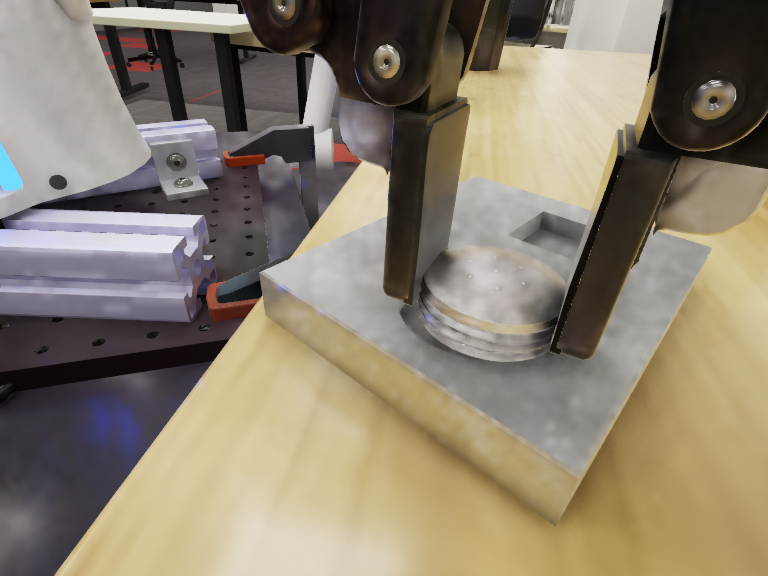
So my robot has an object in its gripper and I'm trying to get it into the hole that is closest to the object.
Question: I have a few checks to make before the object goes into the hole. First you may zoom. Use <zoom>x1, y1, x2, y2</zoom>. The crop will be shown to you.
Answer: <zoom>360, 110, 740, 490</zoom>
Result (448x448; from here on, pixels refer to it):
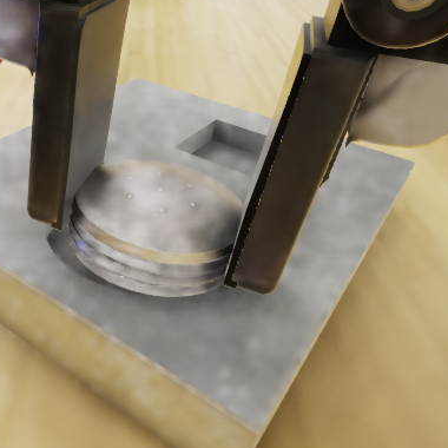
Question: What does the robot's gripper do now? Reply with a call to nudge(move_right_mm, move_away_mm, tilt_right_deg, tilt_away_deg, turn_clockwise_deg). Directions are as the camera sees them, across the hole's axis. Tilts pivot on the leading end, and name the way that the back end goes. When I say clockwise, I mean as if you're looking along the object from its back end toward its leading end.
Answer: nudge(-3.1, 7.1, -1, -1, 0)
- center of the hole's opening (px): (134, 231)
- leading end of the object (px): (149, 239)
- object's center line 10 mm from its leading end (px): (160, 192)
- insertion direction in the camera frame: [-0.03, 0.83, 0.56]
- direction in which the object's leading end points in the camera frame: [-0.05, 0.83, 0.56]
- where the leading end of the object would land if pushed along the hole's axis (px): (146, 255)
